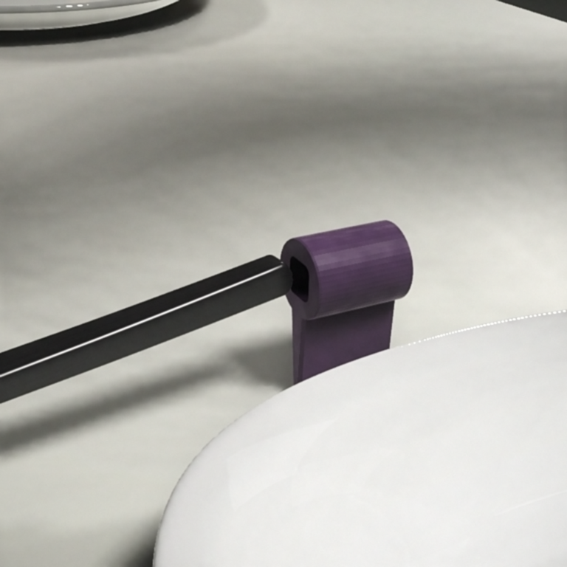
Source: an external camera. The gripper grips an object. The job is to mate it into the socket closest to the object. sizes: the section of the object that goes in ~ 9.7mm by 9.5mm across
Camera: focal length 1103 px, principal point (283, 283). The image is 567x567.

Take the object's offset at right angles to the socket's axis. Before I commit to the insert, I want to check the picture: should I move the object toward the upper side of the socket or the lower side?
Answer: Move it toward the lower side in the picture.
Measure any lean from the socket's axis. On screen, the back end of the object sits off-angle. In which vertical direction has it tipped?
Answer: Down
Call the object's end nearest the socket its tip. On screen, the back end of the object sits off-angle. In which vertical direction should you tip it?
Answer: Up
